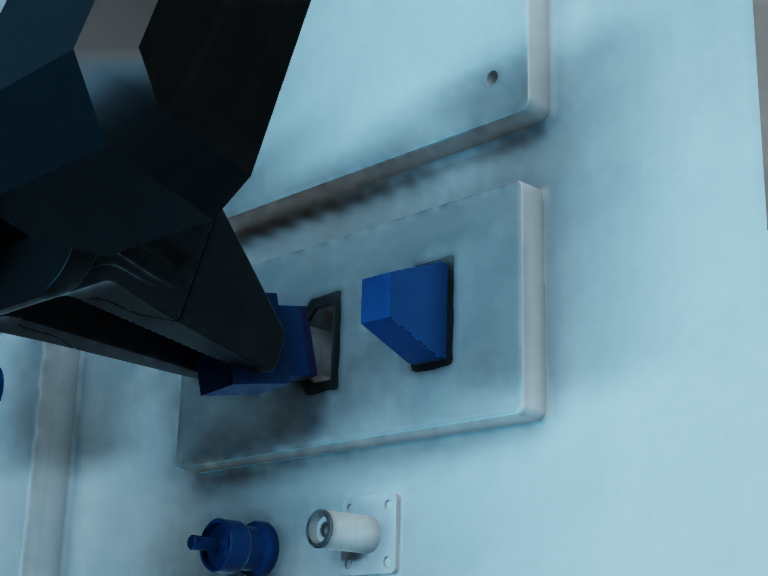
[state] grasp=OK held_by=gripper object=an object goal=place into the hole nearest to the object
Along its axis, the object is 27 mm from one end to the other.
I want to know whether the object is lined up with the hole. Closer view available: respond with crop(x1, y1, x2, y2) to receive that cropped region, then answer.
crop(210, 260, 380, 430)
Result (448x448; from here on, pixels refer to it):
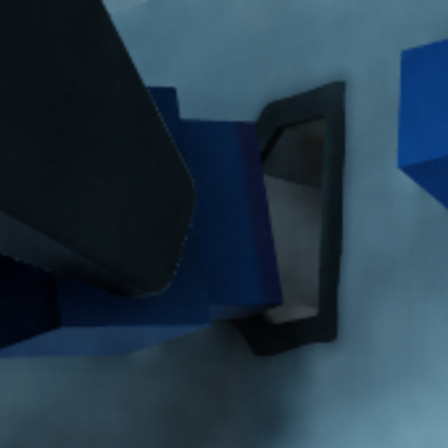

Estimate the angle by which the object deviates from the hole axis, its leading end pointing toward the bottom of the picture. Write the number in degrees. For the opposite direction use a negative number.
-10

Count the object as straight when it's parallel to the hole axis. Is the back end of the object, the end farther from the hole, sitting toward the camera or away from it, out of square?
Toward the camera

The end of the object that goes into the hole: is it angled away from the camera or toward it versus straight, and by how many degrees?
Away from the camera, 3°

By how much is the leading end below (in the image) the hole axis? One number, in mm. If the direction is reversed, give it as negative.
1.0

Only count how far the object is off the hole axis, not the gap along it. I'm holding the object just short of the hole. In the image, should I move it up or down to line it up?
up
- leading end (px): (240, 223)
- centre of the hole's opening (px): (283, 222)
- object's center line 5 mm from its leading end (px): (198, 222)
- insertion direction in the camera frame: [0.71, 0.22, 0.67]
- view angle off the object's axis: 48 deg
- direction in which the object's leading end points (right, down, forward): [0.70, 0.04, 0.71]
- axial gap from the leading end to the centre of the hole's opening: 4.7 mm
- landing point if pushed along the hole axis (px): (280, 233)
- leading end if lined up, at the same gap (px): (243, 211)
